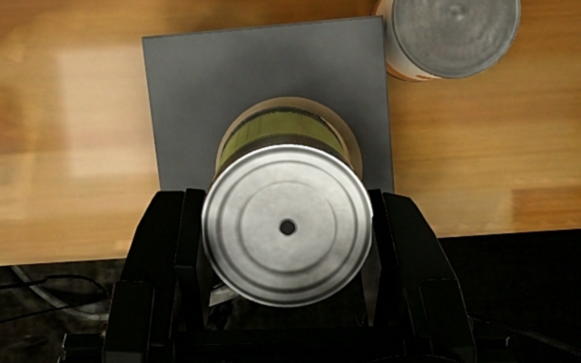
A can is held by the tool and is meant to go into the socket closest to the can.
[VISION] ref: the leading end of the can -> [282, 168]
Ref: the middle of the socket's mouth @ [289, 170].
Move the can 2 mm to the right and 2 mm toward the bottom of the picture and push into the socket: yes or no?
No. Tilt the can's tail end 7° toward the top of the picture, pivoting on its leading end. Then make that move, and slide it straight in.
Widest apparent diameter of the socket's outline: 124 px
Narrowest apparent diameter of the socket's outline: 122 px
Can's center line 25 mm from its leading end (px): [284, 188]
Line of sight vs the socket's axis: 7°
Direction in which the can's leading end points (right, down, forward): [-0.03, -0.27, 0.96]
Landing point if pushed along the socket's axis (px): [282, 164]
